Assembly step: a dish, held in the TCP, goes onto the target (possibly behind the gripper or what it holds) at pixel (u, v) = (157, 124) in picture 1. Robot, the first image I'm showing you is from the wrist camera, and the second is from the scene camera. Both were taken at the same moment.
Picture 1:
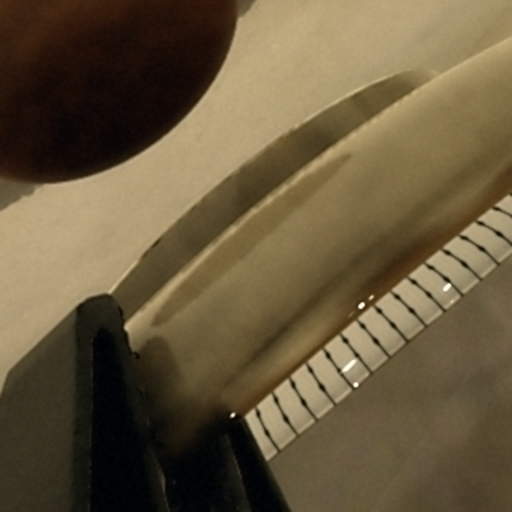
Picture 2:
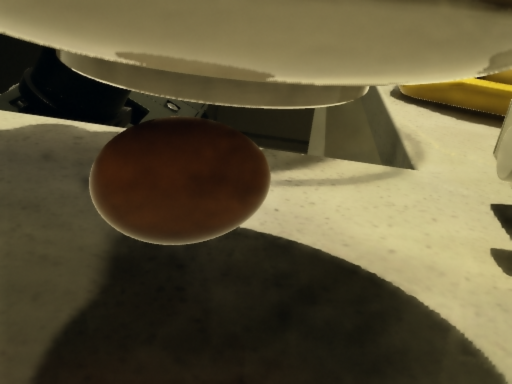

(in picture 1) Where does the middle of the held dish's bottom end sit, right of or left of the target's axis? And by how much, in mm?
Right, 2.8 mm

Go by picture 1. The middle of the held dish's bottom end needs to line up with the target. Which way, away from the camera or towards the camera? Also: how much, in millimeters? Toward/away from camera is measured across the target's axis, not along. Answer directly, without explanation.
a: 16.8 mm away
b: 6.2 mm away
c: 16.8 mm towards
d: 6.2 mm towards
c

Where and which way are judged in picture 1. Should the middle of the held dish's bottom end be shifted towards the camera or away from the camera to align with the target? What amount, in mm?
Towards, 16.8 mm

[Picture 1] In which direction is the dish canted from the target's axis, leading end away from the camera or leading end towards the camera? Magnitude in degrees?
Towards, 0.1°

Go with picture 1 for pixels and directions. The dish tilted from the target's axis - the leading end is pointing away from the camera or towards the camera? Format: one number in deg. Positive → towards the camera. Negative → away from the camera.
+0.1
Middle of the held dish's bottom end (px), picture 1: [259, 223]
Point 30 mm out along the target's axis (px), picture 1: [264, 254]
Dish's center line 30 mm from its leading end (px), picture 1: [363, 349]
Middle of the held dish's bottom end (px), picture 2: [216, 67]
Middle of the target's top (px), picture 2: [190, 122]
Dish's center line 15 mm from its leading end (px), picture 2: [221, 14]
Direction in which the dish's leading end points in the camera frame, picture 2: [-0.12, 0.92, 0.37]
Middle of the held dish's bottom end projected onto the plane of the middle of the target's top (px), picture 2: [209, 139]
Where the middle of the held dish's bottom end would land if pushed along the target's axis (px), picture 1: [187, 136]
